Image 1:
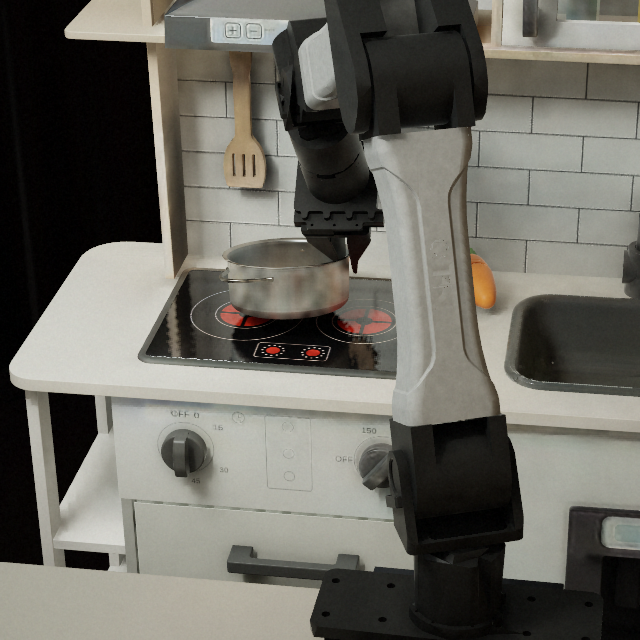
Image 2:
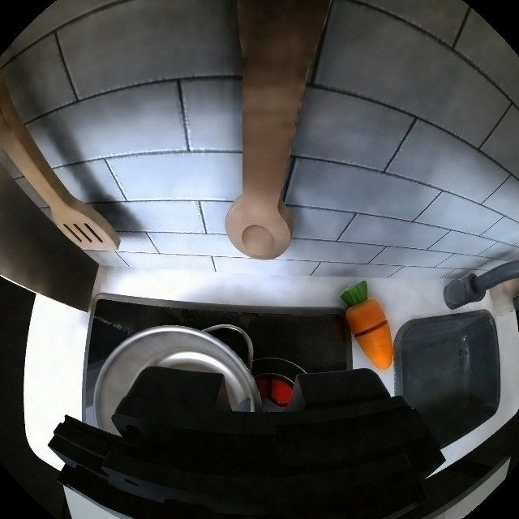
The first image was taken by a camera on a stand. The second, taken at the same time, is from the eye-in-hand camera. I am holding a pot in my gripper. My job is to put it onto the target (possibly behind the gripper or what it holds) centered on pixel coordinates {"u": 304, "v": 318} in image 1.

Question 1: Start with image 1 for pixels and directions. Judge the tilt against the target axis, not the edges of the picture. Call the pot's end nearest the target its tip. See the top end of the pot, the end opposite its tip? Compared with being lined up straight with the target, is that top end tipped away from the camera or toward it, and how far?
Away from the camera, 12.0 degrees.
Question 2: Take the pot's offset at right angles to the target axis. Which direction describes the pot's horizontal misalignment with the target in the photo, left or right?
Left
